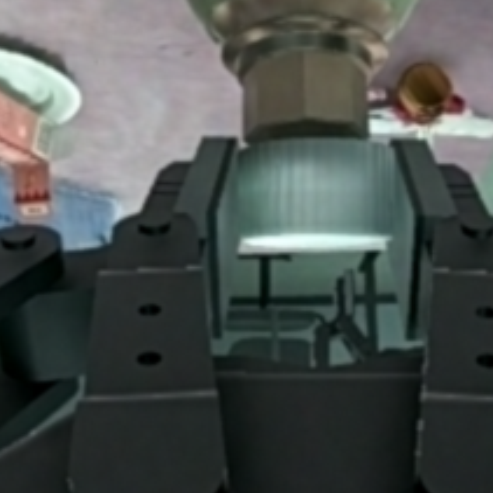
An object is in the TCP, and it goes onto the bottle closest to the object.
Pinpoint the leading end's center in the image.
[316, 152]
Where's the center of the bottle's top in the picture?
[306, 139]
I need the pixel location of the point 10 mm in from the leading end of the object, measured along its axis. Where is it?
[316, 206]
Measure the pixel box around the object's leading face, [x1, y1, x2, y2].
[237, 137, 394, 164]
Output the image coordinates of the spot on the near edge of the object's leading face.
[316, 137]
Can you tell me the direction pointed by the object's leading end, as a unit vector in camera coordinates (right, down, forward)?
[-0.01, -0.97, 0.23]
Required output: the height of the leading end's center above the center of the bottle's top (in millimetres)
2.6
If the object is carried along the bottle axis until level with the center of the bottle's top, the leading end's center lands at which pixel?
[315, 138]
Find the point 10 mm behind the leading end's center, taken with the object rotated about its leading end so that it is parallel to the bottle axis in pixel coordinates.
[317, 205]
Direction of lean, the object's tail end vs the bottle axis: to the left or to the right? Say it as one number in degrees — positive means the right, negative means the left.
-1
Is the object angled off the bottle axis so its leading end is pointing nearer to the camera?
Yes
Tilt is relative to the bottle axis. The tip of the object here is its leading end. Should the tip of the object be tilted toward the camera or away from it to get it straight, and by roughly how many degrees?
Away from the camera, 9°
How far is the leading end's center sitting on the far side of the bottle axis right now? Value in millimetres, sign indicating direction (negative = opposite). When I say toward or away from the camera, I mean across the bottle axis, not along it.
-0.3
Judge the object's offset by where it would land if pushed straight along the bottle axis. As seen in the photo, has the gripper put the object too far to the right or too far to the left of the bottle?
It has put it too far to the right.
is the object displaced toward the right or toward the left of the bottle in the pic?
toward the right
